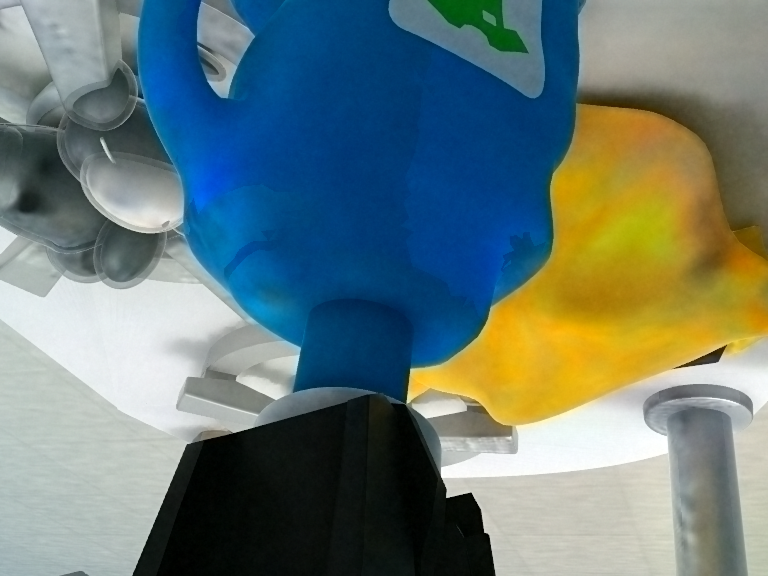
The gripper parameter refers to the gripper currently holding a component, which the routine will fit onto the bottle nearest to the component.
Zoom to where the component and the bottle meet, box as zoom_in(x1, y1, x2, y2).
zoom_in(190, 296, 470, 576)
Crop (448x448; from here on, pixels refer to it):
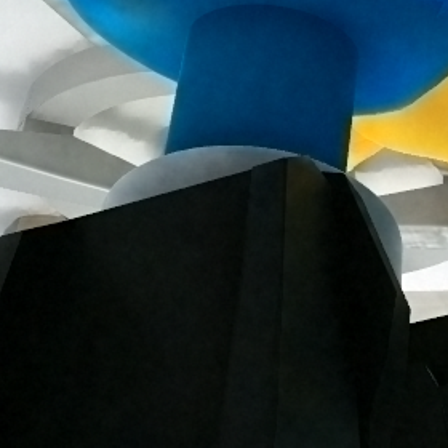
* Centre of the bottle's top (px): (253, 176)
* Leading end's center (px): (250, 234)
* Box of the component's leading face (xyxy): [99, 141, 402, 315]
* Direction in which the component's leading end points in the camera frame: [0.07, -0.72, 0.69]
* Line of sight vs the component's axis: 57°
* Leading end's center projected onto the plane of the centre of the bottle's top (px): (258, 177)
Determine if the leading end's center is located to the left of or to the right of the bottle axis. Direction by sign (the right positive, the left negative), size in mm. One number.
0.4
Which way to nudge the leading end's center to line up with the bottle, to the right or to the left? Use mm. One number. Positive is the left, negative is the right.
0.4
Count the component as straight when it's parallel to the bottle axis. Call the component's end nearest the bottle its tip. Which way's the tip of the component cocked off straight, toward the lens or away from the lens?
Away
